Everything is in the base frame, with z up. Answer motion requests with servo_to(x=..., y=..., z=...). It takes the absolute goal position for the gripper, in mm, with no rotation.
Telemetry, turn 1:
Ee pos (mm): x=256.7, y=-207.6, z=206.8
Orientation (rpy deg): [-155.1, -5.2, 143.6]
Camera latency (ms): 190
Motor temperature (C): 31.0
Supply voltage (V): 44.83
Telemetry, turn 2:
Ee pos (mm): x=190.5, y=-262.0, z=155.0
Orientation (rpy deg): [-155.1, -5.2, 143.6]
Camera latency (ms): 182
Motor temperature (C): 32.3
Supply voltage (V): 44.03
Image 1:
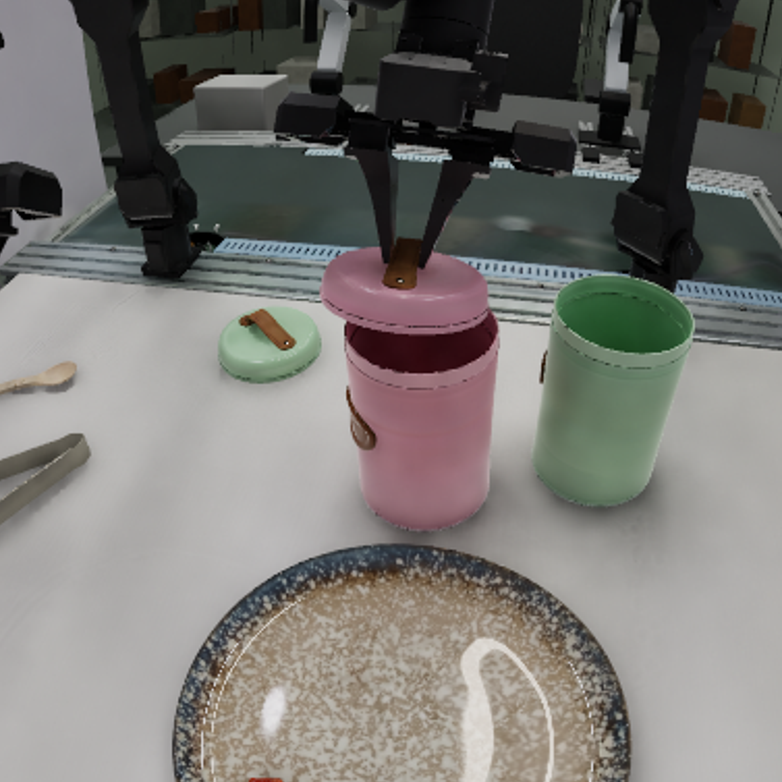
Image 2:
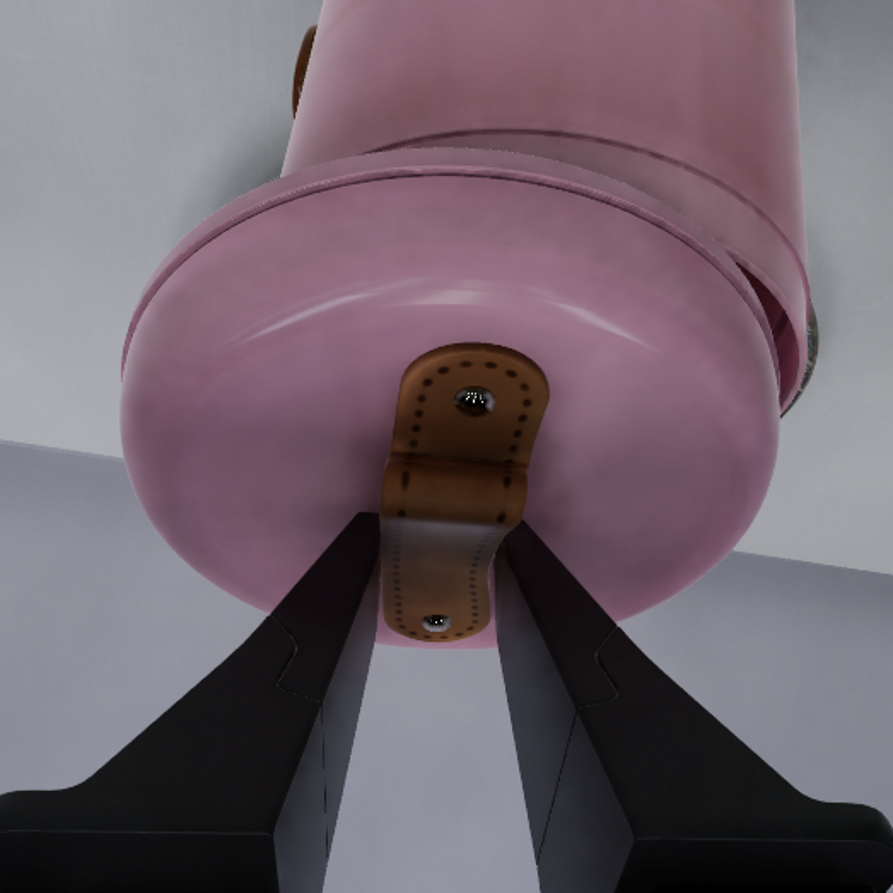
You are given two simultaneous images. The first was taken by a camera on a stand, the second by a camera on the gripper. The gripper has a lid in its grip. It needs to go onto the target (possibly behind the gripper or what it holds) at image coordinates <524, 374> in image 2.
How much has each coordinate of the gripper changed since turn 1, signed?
x=-66.2, y=-54.4, z=-51.8
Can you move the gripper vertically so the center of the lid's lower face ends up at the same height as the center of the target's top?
servo_to(x=190.5, y=-262.0, z=140.3)
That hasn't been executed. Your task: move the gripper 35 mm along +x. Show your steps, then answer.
Now at x=190.5, y=-262.0, z=155.0
Move by x=35.0, y=0.0, z=0.0
x: 190.5 + 35.0 = 225.5
y: -262.0 + 0.0 = -262.0
z: 155.0 + 0.0 = 155.0
=> servo_to(x=225.5, y=-262.0, z=155.0)
